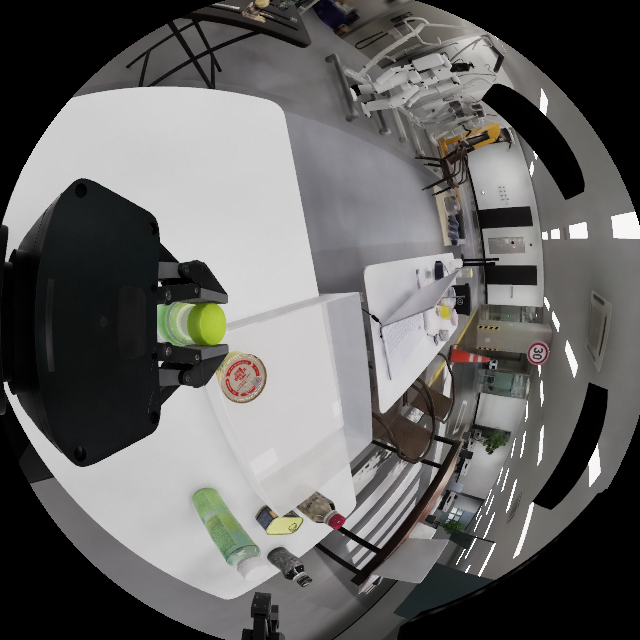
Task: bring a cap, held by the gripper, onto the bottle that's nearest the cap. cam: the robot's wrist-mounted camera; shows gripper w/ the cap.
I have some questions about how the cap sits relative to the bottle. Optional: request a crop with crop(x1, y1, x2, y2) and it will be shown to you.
crop(160, 270, 260, 370)
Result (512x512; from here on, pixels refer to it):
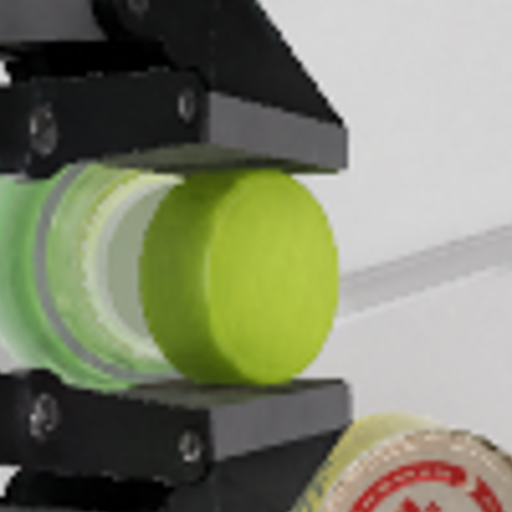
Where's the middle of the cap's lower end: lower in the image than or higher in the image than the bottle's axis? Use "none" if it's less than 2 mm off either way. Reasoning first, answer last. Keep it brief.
Leading end at [216, 277], bottle at [187, 268]
Gap along the axis ≈ 11.2 mm
Pushed straight on, it lands at [198, 272]
Its miss has a component of 4.4 px toward the bottom of the picture
Scale that way ≈ 6.73 px/mm
Offset = 4.4 / 6.73 = 0.7 mm
So: none
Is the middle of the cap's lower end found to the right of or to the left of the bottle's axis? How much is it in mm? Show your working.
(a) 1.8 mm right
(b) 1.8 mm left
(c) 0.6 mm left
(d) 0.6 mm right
Leading end at [216, 277], bottle at [187, 268]
Gap along the axis ≈ 11.2 mm
Pushed straight on, it lands at [198, 272]
Its miss has a component of 11.4 px right
Scale that way ≈ 6.28 px/mm
Offset = 11.4 / 6.28 = 1.8 mm
So: a
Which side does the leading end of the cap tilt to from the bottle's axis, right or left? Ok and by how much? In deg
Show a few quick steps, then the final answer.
Leading end at [216, 277]
10 mm back along its center line: [266, 277]
If it were straight, that would be at [233, 283]
The difference has a component of 35.6 px right
At about 6.93 px/mm, that's 35.6 / 6.93 = 5.1 mm
Its rear end leans asin(5.1 / 10) = 31° that way, so its leading end points left
So: left, 31°
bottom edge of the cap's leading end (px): [224, 384]
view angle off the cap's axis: 45°
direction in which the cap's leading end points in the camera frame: [-0.96, 0.02, 0.27]
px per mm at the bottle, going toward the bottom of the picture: 6.7
